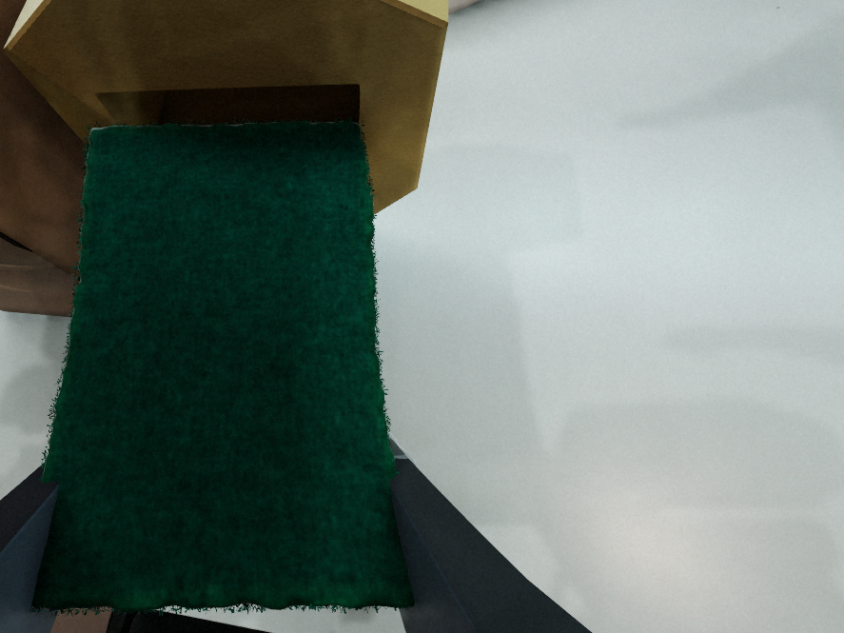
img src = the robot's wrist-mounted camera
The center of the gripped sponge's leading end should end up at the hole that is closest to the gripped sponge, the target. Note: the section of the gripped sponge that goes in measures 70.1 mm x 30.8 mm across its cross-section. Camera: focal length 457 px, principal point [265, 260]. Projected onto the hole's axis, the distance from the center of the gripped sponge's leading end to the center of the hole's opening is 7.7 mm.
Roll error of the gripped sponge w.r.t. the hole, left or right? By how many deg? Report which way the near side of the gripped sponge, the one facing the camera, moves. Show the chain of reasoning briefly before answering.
Across its leading end, its midline runs from [107, 154] to [353, 148]
Matched to the hole, that would run from [116, 166] to [355, 134]
So it's rolled about 11° right
Answer: 11° right
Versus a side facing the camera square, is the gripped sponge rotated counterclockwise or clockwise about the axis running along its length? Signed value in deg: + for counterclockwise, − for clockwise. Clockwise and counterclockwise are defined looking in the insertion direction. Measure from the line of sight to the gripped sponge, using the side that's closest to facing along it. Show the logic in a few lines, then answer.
Across its leading end, its midline runs from [107, 154] to [353, 148]
Square to the camera, that would run from [103, 146] to [350, 156]
So it's rolled about 6° counterclockwise
Answer: 6
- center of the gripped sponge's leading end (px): [229, 151]
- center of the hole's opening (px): [233, 129]
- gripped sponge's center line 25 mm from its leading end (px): [228, 233]
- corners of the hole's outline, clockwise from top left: [93, 92], [359, 83], [360, 162], [144, 161]
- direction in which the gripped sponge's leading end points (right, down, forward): [-0.01, -0.93, 0.37]
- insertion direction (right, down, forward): [0.15, -0.92, 0.37]
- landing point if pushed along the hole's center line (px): [234, 129]
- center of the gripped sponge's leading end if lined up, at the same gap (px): [228, 151]
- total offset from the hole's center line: 0.4 mm
